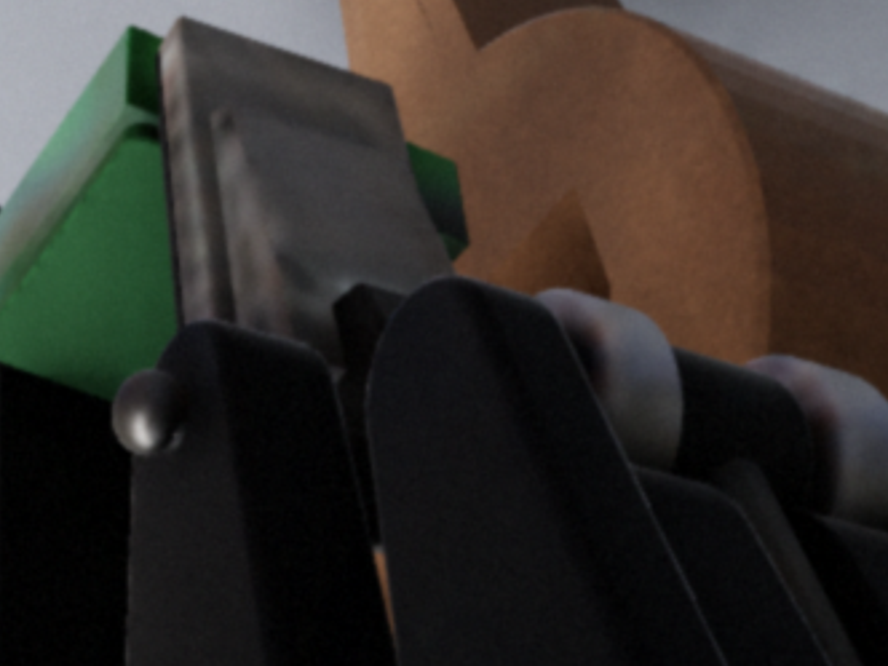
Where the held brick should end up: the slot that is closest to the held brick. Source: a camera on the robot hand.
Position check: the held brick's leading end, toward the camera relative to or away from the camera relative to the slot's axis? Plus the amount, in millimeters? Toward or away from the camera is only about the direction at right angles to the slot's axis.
Toward, 12 mm

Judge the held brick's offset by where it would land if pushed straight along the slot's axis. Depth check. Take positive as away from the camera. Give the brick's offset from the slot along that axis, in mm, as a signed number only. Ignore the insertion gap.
-12

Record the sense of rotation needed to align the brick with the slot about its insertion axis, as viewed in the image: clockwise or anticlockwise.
anticlockwise

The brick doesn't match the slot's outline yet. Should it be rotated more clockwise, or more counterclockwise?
It should be rotated more counterclockwise.

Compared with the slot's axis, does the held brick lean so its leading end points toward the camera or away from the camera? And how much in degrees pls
Toward, 2°

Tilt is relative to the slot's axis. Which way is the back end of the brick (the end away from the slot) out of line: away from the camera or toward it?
Away from the camera

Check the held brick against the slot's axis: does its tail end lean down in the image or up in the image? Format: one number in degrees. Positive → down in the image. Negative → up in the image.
-3

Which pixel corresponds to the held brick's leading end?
(361, 321)

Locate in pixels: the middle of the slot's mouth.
(485, 359)

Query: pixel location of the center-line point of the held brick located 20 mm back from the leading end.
(163, 243)

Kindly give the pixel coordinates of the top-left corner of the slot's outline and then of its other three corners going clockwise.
(573, 184), (619, 307), (401, 526), (375, 403)

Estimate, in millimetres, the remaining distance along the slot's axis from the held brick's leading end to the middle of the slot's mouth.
21 mm

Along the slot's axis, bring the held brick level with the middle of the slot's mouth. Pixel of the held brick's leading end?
(557, 382)
